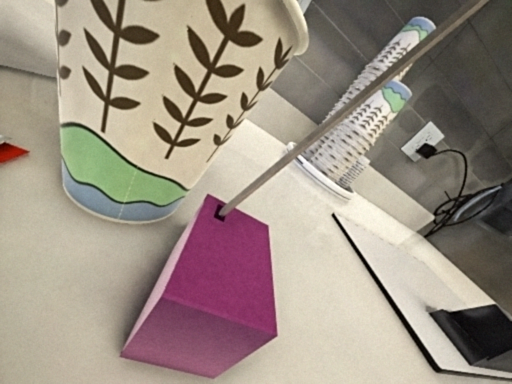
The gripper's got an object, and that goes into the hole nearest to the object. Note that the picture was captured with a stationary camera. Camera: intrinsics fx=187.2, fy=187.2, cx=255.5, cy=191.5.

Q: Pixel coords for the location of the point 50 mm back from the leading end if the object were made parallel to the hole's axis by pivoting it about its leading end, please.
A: [297, 103]
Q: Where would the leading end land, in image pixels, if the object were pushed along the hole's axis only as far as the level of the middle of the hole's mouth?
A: [218, 216]
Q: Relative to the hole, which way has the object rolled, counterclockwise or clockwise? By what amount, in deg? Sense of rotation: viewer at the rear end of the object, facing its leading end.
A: clockwise, 2°
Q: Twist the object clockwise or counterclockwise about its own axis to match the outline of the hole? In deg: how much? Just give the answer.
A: counterclockwise, 2°
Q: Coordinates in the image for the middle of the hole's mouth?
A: [220, 212]
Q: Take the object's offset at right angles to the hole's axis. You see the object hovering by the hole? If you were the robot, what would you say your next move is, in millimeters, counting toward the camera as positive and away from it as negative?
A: -3.0 mm
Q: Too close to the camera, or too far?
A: Too close.
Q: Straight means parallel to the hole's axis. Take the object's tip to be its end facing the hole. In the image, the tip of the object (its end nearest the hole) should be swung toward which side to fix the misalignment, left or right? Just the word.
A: right
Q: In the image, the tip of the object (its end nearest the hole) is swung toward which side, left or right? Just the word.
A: left
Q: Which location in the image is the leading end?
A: [220, 214]
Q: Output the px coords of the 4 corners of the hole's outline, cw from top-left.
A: [217, 203], [227, 208], [223, 222], [213, 217]
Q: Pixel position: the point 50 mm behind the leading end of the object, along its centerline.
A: [322, 129]
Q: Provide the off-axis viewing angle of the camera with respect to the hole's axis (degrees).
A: 54°
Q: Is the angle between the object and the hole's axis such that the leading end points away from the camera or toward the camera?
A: toward
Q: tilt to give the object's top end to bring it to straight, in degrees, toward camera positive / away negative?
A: +4°
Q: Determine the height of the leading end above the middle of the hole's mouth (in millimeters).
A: 1.3 mm
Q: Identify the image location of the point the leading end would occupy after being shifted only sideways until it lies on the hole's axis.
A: [222, 210]
